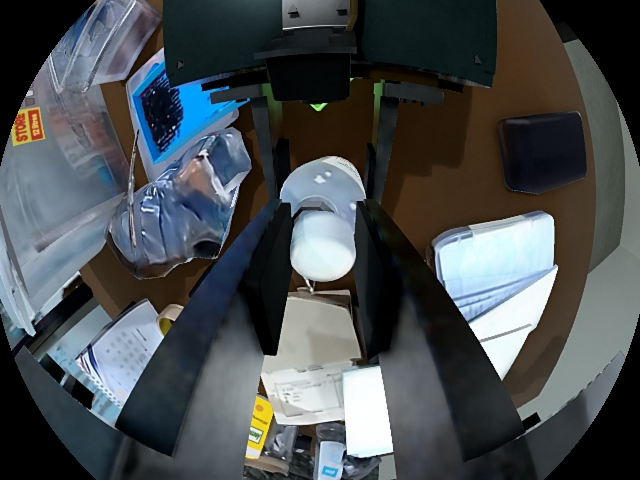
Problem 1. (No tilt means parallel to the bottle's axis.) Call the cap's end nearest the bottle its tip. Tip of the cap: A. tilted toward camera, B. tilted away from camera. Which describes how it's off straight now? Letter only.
A
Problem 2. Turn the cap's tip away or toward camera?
away
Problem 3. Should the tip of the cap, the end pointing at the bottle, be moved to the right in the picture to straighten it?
Yes
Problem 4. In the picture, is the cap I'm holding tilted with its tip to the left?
Yes
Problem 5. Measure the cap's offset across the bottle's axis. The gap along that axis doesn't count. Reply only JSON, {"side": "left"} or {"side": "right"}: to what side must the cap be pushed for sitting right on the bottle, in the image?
{"side": "left"}
